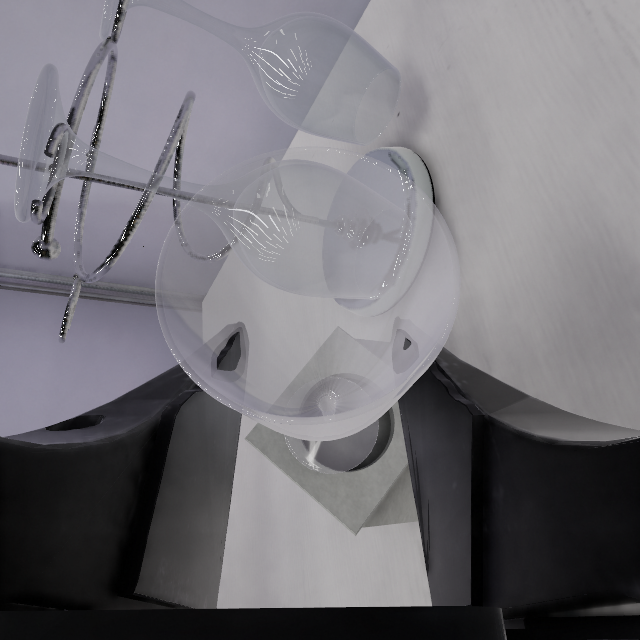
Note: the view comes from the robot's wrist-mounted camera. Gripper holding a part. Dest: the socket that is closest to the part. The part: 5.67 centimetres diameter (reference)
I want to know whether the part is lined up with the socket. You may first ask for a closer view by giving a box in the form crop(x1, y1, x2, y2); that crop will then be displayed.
crop(210, 290, 460, 540)
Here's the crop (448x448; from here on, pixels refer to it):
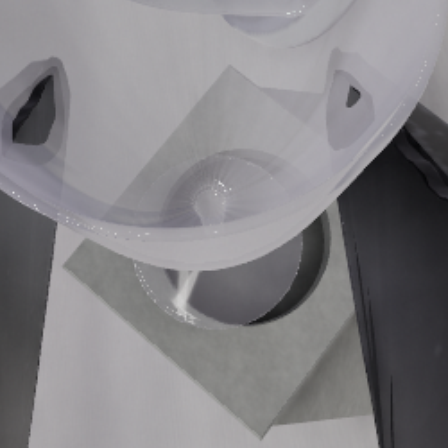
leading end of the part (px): (216, 239)
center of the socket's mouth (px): (243, 234)
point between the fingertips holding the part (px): (196, 50)
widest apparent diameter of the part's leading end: 174 px
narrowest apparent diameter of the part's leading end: 170 px
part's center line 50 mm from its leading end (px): (212, 214)
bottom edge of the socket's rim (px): (245, 326)
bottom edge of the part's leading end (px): (216, 329)
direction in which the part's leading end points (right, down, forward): [0.04, 0.35, 0.94]
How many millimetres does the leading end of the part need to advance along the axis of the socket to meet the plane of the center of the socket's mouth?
Unclear from nearly end-on: probably 0 to 18 mm. A side view would help.
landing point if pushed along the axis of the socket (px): (216, 241)
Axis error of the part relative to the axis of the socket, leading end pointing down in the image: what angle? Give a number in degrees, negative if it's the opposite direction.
4
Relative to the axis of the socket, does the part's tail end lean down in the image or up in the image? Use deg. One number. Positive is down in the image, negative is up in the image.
-4
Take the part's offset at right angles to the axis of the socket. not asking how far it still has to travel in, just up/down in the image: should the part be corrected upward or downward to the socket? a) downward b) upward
b
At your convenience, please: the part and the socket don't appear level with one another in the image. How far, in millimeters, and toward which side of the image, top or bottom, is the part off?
Toward the bottom, 2 mm
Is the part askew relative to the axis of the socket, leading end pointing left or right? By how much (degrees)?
right, 1 deg
